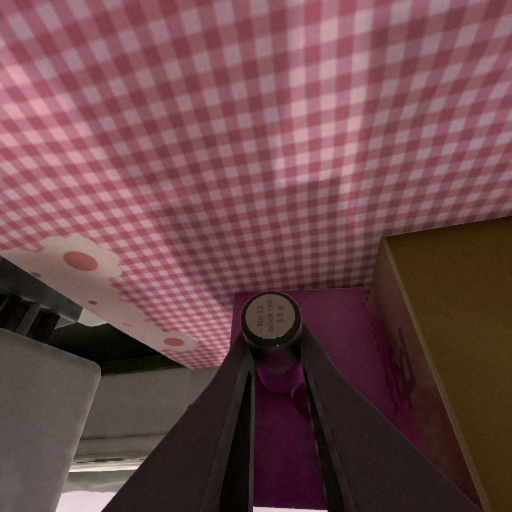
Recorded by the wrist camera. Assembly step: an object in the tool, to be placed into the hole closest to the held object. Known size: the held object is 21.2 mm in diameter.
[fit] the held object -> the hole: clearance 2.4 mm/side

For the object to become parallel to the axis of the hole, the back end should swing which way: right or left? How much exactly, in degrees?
1° right
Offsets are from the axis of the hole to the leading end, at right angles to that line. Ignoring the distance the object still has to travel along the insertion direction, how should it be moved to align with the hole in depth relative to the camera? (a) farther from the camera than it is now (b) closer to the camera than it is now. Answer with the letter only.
b
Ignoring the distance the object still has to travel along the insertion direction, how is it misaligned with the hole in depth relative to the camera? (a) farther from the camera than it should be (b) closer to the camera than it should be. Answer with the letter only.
a
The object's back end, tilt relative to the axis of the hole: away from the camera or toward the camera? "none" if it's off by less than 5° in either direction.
none
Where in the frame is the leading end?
(280, 369)
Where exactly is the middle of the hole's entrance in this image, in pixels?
(319, 392)
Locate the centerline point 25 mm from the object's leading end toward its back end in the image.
(276, 348)
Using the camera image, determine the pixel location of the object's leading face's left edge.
(258, 367)
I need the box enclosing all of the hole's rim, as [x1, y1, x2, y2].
[291, 363, 348, 425]
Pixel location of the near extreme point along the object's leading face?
(278, 392)
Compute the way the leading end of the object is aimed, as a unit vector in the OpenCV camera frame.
[0.13, 0.66, 0.74]
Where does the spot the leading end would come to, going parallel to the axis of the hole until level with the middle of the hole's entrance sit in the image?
(280, 370)
